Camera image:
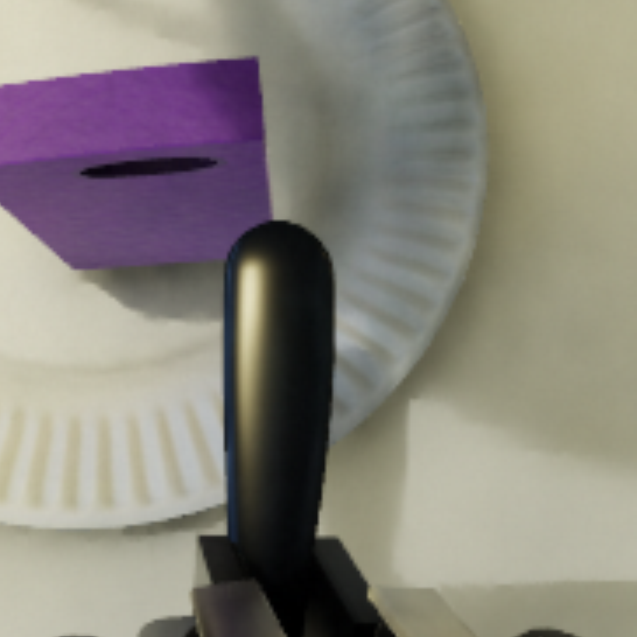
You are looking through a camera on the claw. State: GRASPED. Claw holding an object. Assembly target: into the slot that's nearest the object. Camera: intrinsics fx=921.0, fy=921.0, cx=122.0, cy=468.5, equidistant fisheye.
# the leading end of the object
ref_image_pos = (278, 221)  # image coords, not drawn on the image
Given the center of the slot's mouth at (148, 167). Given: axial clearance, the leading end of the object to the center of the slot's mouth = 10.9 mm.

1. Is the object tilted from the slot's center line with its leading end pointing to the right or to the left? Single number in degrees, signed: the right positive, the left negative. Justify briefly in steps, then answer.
Leading end at (278, 221)
50 mm back along its center line: (274, 496)
If it were straight, that would be at (293, 496)
The difference has a component of 18.7 px to the left
At about 5.59 px/mm, that's 18.7 / 5.59 = 3.3 mm
Its back end leans asin(3.3 / 50) = 4° that way, so its leading end points to the right
=> 4
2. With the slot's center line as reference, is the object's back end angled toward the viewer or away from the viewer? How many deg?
1 degree away
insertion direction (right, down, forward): [-0.04, -1.00, 0.01]
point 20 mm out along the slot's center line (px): (153, 272)
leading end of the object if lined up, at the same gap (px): (150, 224)
